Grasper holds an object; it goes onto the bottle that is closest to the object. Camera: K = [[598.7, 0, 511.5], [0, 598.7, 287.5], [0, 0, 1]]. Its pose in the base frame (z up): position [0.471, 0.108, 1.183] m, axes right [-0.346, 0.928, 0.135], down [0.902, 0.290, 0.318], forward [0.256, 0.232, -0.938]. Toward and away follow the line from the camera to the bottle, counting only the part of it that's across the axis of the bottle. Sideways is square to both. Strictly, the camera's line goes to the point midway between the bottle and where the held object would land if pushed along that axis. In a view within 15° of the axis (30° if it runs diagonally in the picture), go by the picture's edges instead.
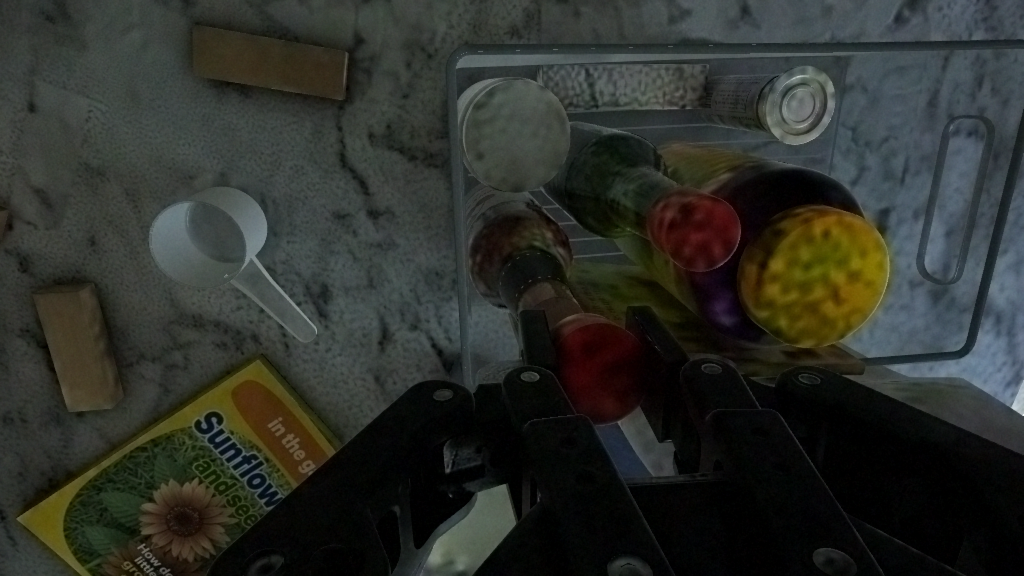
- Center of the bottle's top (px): [555, 326]
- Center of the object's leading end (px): [585, 358]
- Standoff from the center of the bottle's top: 34 mm
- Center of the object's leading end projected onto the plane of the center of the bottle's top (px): [559, 314]
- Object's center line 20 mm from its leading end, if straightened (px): [605, 393]

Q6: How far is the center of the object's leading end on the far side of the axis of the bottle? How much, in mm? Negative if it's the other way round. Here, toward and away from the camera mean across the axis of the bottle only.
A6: -3

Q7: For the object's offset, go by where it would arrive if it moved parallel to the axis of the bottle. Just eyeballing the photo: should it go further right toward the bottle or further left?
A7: It should go further left.

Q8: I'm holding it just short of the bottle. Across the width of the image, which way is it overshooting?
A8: To the right.

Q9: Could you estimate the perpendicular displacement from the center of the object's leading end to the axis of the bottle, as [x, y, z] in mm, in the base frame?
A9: [4.5, 0.4, 0.0]

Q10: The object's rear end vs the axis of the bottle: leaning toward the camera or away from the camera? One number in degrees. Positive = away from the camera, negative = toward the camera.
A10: -16

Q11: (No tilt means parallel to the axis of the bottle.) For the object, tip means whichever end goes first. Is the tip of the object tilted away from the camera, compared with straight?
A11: Yes

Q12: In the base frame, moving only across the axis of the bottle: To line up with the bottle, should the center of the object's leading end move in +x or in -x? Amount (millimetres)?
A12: +x, 4 mm
